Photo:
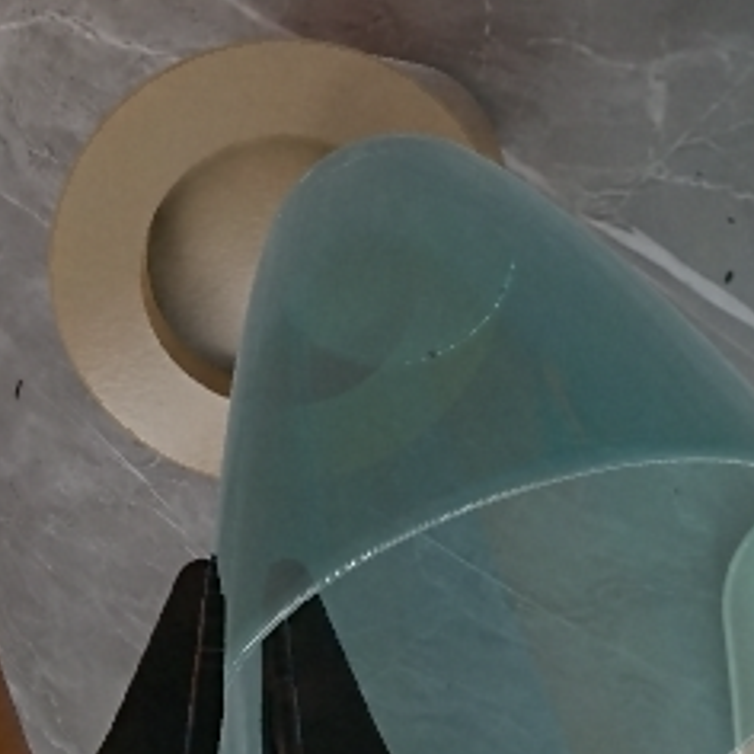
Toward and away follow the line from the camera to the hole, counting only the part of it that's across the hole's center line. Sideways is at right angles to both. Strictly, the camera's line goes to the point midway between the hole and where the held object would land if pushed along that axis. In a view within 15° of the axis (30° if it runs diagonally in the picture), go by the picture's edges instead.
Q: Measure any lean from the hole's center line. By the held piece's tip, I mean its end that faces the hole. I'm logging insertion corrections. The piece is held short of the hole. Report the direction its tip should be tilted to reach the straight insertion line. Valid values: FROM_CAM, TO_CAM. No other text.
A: FROM_CAM
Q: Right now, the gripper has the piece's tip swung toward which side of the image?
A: Right
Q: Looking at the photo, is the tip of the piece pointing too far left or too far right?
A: It's pointing too far right.
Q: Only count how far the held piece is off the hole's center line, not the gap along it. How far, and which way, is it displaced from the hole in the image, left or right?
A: 24.5 mm right
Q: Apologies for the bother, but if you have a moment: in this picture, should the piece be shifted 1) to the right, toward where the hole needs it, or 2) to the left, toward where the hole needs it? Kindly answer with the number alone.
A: 2
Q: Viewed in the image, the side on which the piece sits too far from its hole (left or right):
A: Right
